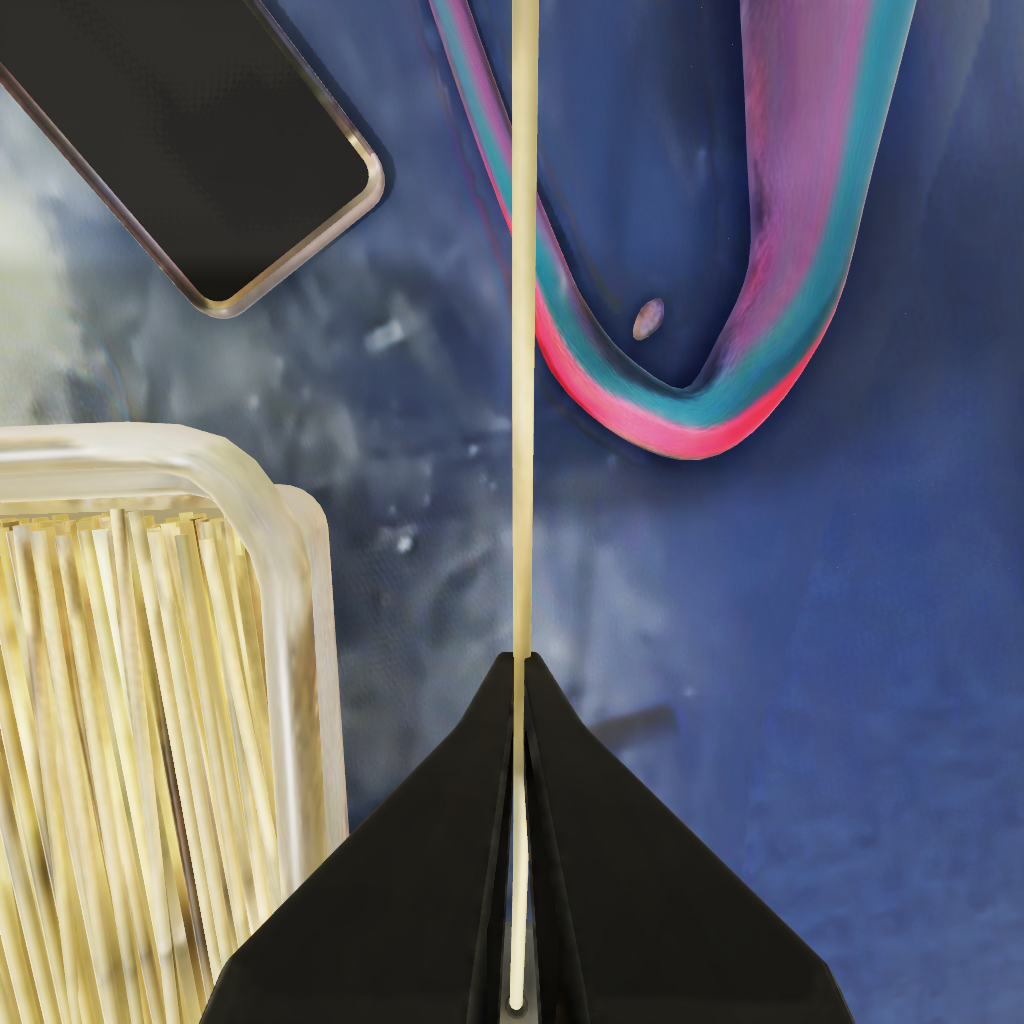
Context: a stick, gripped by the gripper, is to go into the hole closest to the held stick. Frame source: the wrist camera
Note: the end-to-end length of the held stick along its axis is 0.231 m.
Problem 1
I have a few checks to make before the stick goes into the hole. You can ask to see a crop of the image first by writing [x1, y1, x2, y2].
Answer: [450, 914, 560, 1024]
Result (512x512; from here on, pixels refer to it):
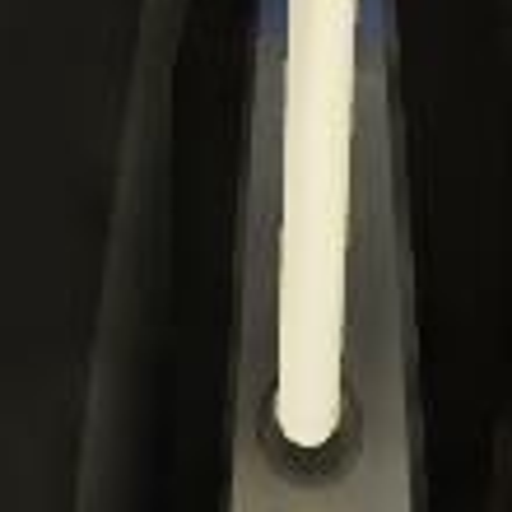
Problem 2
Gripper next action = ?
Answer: Swing the stick's tail end 2° towards the camera, pivoting on its leading end. Then guide it straight in.
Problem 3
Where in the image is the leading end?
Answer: (308, 408)
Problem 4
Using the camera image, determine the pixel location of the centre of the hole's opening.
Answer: (310, 425)
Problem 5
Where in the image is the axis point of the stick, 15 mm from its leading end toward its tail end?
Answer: (310, 252)
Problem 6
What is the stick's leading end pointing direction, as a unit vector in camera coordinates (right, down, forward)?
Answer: [0.00, 0.94, 0.34]
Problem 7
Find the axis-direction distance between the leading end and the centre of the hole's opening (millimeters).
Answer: 3
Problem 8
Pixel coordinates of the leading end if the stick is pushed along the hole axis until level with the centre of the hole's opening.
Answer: (308, 431)
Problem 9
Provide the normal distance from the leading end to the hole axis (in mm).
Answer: 0
